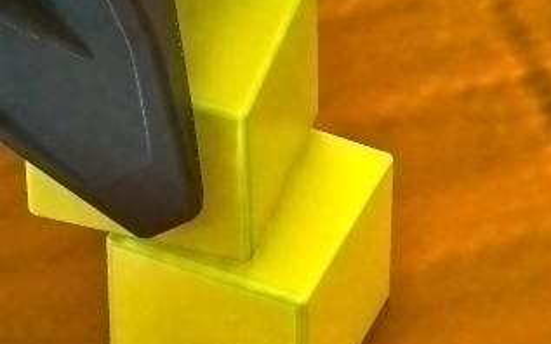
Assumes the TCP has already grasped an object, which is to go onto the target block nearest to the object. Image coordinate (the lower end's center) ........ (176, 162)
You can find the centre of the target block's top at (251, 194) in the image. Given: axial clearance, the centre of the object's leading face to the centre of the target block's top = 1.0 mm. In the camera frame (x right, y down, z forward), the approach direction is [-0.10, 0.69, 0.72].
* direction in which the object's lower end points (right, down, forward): [-0.09, 0.67, 0.74]
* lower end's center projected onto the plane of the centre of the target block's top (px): (176, 167)

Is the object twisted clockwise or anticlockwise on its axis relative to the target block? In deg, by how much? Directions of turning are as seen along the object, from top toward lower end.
anticlockwise, 7°

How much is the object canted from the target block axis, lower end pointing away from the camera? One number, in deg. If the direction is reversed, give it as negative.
1

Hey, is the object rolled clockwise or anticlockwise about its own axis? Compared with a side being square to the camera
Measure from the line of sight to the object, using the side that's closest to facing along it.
clockwise

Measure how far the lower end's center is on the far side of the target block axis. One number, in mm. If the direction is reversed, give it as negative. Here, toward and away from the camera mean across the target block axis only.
5.2
